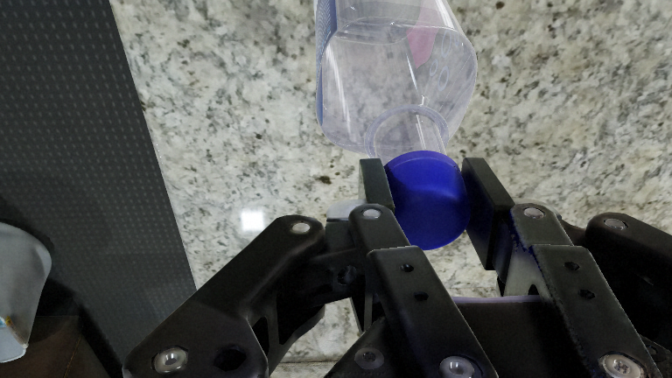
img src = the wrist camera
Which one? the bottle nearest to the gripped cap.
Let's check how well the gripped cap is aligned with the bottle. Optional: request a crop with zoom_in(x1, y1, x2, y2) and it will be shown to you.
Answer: zoom_in(330, 90, 490, 250)
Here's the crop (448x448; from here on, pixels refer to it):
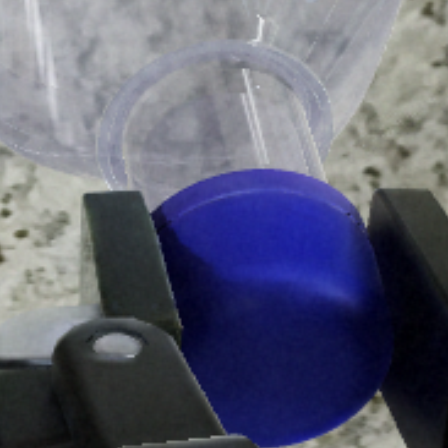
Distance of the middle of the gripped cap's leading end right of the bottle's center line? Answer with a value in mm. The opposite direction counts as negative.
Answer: 0.3
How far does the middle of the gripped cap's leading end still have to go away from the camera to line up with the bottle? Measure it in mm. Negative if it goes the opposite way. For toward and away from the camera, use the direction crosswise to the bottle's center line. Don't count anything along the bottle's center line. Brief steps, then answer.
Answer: Leading end at x=245, y=262, bottle at x=238, y=243
Gap along the axis ≈ 1.8 mm
Pushed straight on, it lands at x=243, y=253
Its miss has a component of 10.9 px away from the camera
Scale that way ≈ 5.79 px/mm
Offset = 10.9 / 5.79 = 1.9 mm
=> -1.9
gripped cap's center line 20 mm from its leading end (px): x=271, y=380
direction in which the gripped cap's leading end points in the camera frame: [-0.03, -0.68, 0.73]
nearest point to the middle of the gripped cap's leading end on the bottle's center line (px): x=240, y=252
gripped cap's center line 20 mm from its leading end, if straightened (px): x=273, y=380
